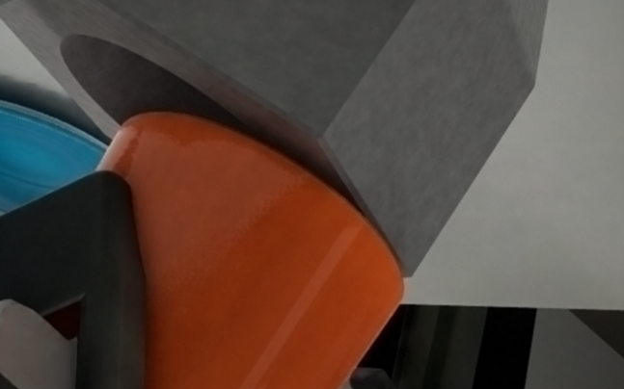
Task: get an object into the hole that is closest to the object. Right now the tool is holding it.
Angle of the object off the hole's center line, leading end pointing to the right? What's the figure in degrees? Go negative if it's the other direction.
-1
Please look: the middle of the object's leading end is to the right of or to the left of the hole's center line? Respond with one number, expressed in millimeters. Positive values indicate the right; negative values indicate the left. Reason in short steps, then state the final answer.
Leading end at (254, 218), hole at (187, 136)
Gap along the axis ≈ 4.6 mm
Pushed straight in, it lands at (274, 189)
Its miss has a component of 101.2 px to the right
Scale that way ≈ 7.73 px/mm
Offset = 101.2 / 7.73 = 13.1 mm
Answer: 13.1
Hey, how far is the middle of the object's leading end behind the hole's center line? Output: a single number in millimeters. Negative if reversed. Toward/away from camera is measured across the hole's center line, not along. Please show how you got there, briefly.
Leading end at (254, 218), hole at (187, 136)
Gap along the axis ≈ 4.6 mm
Pushed straight in, it lands at (274, 189)
Its miss has a component of 6.9 px toward the viewer
Scale that way ≈ 1.89 px/mm
Offset = 6.9 / 1.89 = 3.7 mm
Answer: -3.7
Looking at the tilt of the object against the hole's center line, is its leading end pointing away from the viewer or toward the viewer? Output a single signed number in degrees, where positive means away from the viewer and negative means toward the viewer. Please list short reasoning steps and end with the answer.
If it were straight, the object would be seen about 78° from end-on
It's seen about 68° from end-on
Its back end leans 78 - 68 = 10° toward the viewer, so its leading end points away from the viewer
Answer: 10
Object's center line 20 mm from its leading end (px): (171, 348)
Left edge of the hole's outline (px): (59, 47)
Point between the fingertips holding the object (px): (140, 304)
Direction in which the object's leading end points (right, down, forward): [0.54, -0.76, 0.37]
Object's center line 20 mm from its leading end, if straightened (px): (164, 348)
